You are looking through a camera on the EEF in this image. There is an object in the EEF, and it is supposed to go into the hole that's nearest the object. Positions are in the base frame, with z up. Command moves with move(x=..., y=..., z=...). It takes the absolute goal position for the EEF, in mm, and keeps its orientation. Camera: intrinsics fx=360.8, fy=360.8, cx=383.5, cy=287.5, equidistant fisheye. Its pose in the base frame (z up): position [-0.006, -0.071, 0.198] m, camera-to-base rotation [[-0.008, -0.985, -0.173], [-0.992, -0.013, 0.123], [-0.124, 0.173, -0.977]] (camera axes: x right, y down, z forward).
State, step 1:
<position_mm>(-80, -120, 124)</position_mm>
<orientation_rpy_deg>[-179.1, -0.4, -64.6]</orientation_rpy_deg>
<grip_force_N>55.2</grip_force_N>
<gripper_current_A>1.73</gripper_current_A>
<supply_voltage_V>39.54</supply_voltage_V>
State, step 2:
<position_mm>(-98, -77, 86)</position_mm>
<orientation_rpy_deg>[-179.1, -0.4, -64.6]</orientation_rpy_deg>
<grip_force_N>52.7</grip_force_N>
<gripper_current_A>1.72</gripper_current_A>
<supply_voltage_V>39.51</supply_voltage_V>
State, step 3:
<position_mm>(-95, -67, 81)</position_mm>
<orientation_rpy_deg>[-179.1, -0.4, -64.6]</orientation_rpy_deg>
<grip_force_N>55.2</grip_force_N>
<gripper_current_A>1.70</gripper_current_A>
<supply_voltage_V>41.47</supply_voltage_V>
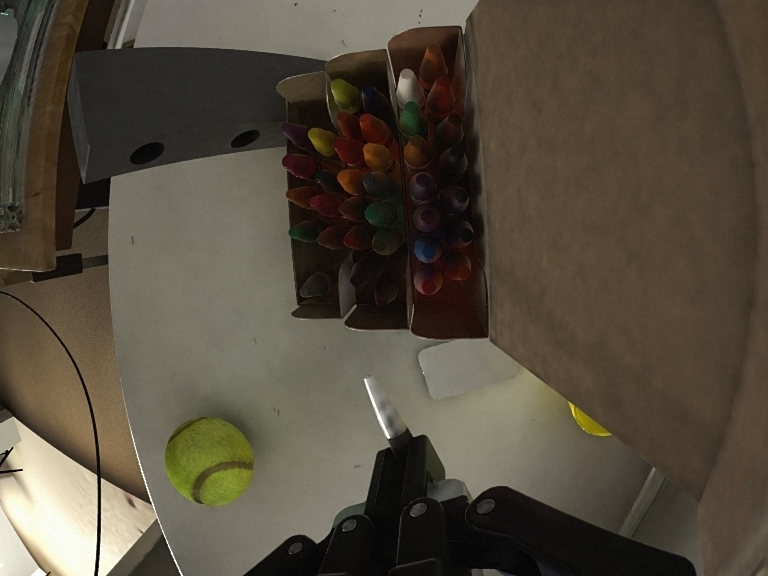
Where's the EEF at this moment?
(-95, -67, 81)
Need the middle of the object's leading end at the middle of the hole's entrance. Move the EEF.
move(x=-7, y=-19, z=73)
